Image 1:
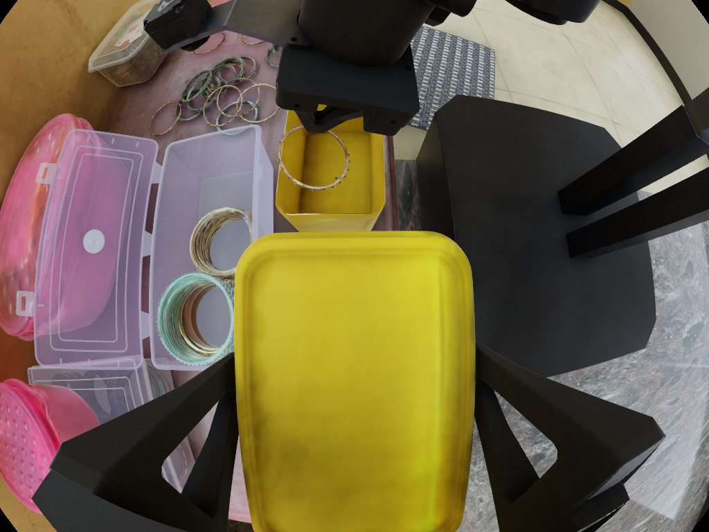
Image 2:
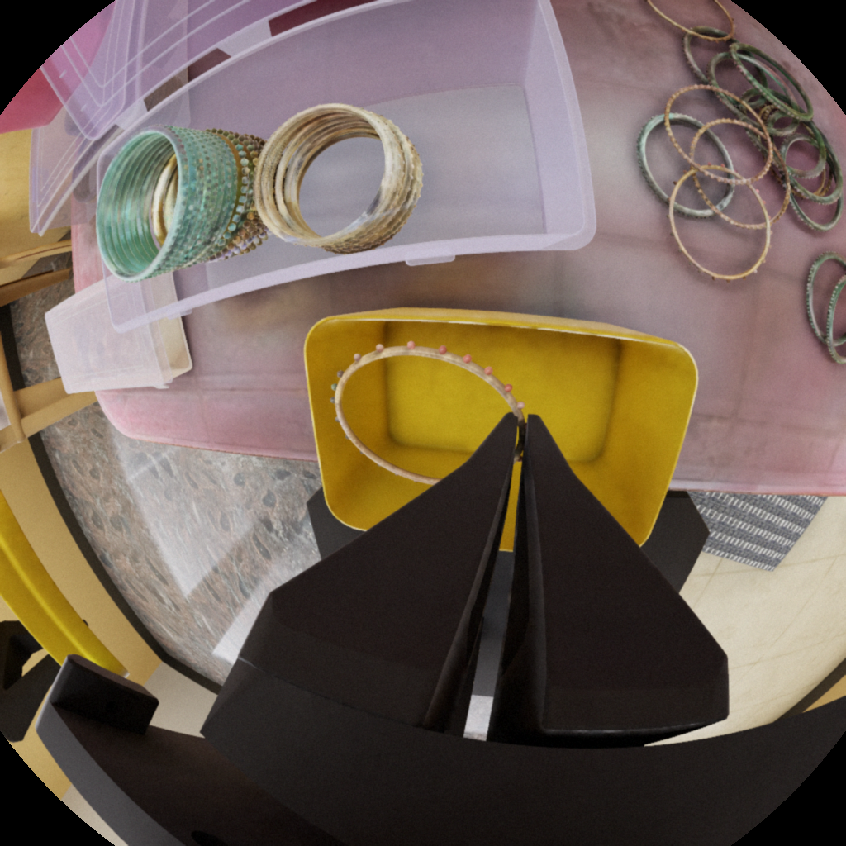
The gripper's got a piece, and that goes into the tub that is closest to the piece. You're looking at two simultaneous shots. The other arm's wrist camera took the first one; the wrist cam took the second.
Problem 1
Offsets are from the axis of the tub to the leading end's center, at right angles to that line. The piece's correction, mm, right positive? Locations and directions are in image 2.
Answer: 21.2 mm
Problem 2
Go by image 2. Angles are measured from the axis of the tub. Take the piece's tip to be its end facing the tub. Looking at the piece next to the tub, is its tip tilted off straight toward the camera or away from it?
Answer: Its tip is tilted off toward the camera.
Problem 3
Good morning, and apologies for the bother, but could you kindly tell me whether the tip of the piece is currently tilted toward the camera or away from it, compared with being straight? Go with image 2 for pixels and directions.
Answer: Toward
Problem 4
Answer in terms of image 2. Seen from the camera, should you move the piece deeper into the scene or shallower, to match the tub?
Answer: Deeper
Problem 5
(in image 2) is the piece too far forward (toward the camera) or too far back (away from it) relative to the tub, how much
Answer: too far forward, 8.4 mm
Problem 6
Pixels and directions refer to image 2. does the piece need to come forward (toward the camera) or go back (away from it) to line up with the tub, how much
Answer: back, 8.4 mm
